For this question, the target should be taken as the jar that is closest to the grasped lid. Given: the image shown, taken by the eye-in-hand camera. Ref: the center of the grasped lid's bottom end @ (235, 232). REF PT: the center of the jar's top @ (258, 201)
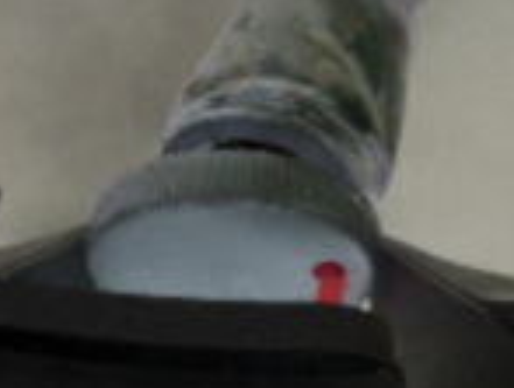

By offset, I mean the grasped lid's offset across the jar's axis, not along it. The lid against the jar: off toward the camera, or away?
toward the camera
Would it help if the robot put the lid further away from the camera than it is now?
Yes
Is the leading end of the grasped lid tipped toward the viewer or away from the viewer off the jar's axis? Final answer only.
toward
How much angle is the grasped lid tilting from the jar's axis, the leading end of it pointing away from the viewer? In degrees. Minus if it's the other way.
-6
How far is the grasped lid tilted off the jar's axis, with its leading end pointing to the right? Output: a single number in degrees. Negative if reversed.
-17
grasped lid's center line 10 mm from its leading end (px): (232, 277)
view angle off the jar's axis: 47 degrees
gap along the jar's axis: 15 mm
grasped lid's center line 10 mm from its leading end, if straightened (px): (217, 269)
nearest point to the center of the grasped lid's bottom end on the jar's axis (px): (234, 252)
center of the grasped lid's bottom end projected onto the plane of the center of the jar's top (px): (258, 181)
